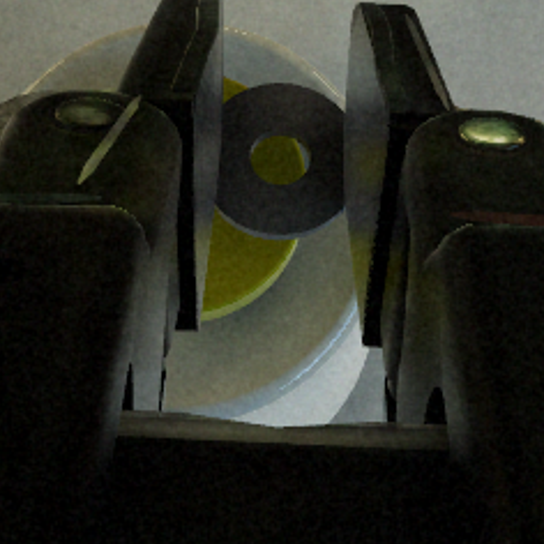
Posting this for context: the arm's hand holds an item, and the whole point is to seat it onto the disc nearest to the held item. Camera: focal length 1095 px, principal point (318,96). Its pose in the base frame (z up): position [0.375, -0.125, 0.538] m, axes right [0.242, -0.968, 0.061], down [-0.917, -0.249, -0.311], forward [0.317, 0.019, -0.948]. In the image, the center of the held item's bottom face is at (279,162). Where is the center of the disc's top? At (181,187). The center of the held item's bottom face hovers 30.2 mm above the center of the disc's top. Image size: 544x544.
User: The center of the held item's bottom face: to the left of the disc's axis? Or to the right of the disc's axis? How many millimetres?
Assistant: Right, 13 mm

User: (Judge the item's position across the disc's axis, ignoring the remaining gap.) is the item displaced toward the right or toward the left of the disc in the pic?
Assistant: toward the right

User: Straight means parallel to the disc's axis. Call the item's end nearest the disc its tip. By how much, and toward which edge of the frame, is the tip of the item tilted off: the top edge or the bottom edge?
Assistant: 7° toward the bottom edge

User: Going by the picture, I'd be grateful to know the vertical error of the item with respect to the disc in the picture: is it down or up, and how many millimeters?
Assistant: Down, 4 mm

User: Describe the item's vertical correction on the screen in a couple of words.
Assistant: Move it up

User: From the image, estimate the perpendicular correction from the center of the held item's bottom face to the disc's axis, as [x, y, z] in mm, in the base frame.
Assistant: [0.7, 13.9, 0.0]

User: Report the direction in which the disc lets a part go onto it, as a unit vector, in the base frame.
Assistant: [0.00, 0.00, -1.00]

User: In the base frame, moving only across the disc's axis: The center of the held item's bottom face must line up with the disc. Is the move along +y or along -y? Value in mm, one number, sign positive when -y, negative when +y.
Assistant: -14

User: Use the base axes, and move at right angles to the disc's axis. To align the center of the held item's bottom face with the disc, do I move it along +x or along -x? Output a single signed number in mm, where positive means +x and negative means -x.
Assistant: 1

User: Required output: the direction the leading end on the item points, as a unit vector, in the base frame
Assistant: [-0.12, -0.03, -0.99]

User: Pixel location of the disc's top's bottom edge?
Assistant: (176,315)

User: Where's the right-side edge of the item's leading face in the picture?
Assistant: (360,164)

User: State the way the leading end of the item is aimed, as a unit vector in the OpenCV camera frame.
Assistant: [-0.07, 0.43, 0.90]

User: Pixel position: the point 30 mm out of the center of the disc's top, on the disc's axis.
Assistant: (167,128)

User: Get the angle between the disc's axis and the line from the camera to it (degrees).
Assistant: 14°

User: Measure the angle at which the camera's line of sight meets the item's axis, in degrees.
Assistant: 22°

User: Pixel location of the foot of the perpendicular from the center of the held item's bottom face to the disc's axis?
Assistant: (167,127)

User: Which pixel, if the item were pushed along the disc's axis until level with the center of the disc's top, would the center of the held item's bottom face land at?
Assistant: (273,216)
